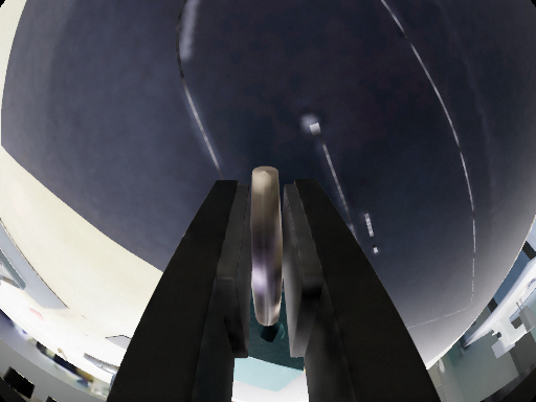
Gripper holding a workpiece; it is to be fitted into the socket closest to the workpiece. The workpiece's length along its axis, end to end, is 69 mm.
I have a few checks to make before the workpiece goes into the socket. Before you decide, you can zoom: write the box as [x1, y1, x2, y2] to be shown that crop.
[210, 220, 340, 350]
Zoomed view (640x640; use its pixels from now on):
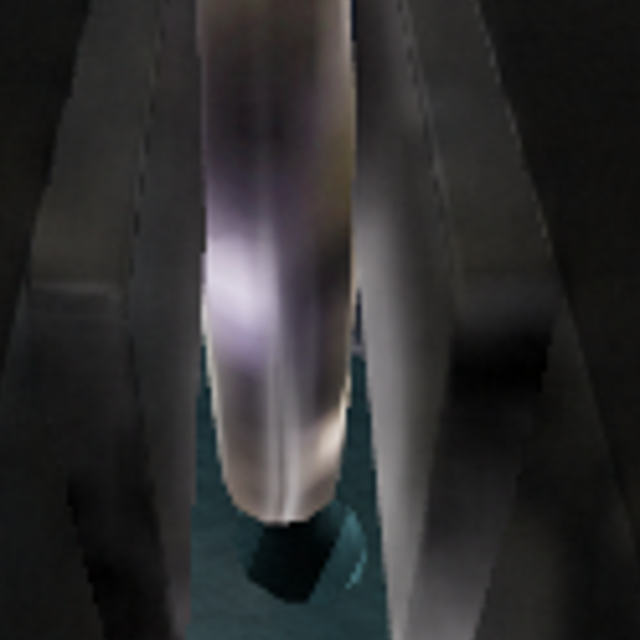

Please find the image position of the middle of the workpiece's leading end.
[281, 474]

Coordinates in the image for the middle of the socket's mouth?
[301, 543]

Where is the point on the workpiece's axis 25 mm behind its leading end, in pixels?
[278, 313]

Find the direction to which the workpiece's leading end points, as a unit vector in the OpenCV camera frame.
[0.01, 0.85, 0.53]

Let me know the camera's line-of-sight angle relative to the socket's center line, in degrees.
26

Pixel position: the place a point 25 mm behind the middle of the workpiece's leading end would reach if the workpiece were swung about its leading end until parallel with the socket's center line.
[333, 319]

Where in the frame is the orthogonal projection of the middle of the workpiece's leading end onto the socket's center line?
[322, 494]

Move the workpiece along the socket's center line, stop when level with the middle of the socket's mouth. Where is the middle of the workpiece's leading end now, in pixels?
[264, 524]

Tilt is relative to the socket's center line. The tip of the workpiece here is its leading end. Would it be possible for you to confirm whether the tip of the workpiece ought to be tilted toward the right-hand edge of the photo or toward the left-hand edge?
It ought to be tilted toward the left-hand edge.

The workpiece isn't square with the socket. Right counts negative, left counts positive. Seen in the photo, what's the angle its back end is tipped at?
9°

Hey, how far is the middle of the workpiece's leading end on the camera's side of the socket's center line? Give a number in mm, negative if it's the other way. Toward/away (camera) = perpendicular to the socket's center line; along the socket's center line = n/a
-0.6

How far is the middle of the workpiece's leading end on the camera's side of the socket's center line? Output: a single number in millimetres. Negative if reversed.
-0.6
